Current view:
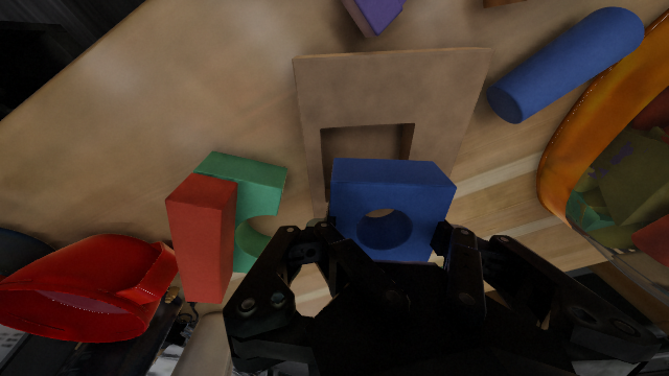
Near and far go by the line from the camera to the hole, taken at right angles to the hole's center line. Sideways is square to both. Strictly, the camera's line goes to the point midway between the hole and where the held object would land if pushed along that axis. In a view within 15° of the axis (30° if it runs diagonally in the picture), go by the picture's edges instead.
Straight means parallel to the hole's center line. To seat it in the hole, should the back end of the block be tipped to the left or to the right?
right

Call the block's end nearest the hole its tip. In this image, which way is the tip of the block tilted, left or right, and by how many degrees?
Right, 4 degrees

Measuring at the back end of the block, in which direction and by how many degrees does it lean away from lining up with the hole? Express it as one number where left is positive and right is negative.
+4°

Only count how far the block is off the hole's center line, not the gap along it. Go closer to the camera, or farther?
Closer.

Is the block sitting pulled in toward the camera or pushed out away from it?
Pushed out away from the camera, 18.2 mm.

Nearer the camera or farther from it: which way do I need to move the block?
Nearer the camera.

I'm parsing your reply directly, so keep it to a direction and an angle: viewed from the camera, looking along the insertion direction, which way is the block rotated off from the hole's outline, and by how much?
clockwise 3°

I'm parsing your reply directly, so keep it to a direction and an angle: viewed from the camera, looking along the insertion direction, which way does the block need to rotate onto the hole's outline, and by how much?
counterclockwise 3°

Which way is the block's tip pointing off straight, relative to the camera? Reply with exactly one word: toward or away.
away
